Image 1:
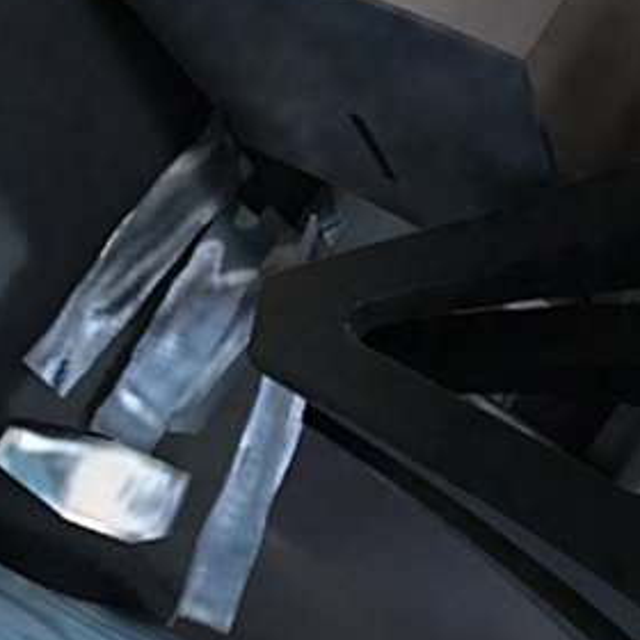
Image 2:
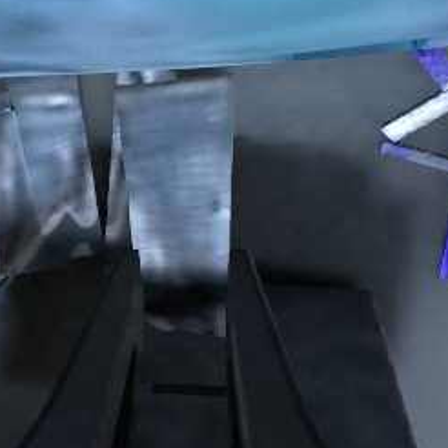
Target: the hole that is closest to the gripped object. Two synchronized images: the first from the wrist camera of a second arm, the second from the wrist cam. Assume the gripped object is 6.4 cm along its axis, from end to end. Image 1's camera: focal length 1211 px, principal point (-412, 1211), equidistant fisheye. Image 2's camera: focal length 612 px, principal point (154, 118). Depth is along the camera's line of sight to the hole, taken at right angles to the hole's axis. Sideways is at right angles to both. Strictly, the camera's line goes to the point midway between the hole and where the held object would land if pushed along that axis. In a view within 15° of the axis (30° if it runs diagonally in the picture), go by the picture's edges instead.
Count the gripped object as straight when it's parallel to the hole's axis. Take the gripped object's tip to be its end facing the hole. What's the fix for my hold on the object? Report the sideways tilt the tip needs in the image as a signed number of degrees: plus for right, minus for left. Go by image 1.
14°

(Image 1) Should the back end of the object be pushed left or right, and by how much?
Left, 14°

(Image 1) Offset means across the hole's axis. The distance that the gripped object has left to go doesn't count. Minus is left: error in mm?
2 mm

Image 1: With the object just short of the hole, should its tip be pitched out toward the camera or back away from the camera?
Out toward the camera
